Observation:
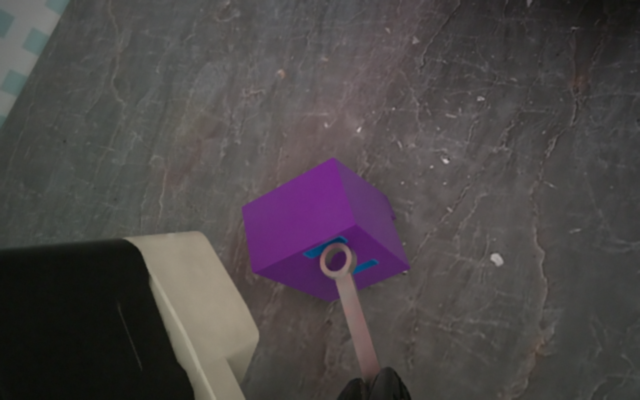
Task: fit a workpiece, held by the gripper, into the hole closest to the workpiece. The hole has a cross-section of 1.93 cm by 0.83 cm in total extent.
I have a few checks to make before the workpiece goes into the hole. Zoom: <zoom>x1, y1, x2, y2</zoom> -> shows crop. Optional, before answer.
<zoom>250, 190, 440, 380</zoom>
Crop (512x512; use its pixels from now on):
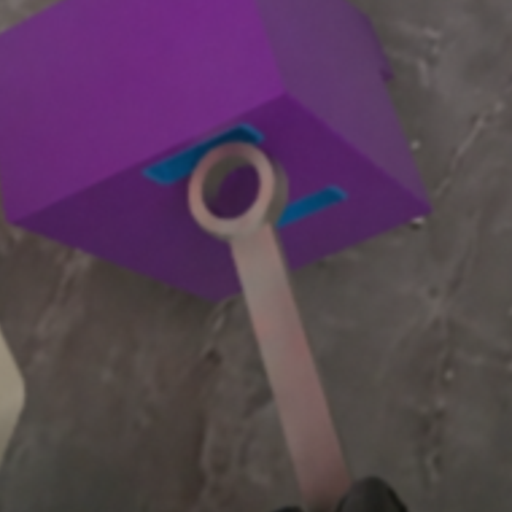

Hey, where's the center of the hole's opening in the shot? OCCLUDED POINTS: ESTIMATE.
(203, 155)

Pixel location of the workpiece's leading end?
(224, 148)

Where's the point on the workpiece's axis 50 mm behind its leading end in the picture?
(312, 435)

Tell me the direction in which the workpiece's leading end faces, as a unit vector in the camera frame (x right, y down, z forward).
[-0.25, -0.81, 0.53]

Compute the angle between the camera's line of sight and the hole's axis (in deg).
65°

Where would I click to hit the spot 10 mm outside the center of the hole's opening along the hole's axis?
(217, 206)

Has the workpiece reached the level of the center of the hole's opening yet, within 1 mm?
Yes

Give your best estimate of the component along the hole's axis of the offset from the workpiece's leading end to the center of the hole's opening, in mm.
0.7 mm

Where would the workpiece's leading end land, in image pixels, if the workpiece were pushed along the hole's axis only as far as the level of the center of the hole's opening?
(223, 145)

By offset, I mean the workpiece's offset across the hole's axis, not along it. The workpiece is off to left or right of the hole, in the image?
Right

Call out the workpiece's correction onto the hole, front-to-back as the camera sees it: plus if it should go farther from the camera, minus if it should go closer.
+1.7 mm

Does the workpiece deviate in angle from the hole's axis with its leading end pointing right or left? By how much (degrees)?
Left, 1°

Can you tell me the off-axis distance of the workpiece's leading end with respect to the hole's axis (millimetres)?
4.3 mm
